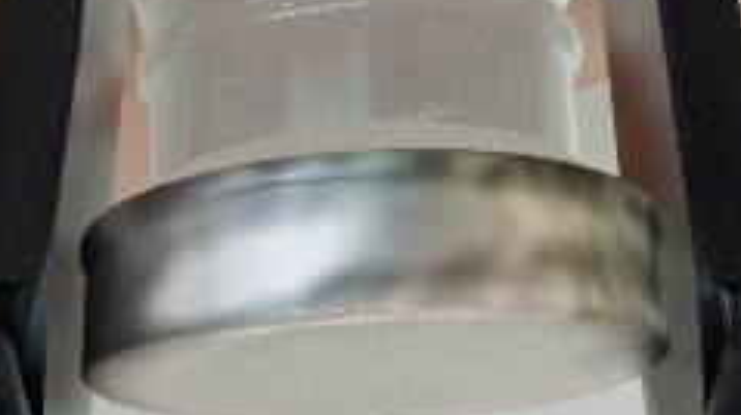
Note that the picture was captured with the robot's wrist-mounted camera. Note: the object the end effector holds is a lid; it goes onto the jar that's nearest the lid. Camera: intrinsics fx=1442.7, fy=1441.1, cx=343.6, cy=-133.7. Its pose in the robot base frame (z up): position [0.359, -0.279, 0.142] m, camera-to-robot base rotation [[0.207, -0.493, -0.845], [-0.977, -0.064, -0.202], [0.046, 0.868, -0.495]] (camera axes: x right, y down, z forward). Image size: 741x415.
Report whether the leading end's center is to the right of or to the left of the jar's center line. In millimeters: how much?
0.1 mm right
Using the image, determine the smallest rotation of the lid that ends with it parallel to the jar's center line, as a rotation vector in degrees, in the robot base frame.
[0, 0, 0]
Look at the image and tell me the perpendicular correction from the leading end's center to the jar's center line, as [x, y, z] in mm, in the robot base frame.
[-5.9, -1.3, 0.0]
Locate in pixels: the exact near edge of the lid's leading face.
(364, 144)
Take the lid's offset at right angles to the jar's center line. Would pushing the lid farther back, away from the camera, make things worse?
No
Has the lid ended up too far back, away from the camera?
No
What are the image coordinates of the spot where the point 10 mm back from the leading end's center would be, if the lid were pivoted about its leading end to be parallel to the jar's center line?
(376, 369)
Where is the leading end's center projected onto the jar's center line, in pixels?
(369, 258)
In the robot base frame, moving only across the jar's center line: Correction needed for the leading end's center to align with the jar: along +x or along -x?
-x
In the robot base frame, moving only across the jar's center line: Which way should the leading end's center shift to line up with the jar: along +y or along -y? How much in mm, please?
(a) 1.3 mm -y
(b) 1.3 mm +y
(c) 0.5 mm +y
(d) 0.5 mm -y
a
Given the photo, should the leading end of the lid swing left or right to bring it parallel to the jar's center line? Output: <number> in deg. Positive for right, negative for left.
0
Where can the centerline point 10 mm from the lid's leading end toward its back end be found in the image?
(376, 369)
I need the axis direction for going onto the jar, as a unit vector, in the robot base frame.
[0.00, 0.00, -1.00]
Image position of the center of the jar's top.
(366, 199)
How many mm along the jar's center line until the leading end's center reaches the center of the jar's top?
5.0 mm
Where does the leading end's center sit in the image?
(369, 238)
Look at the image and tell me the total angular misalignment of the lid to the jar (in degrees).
0
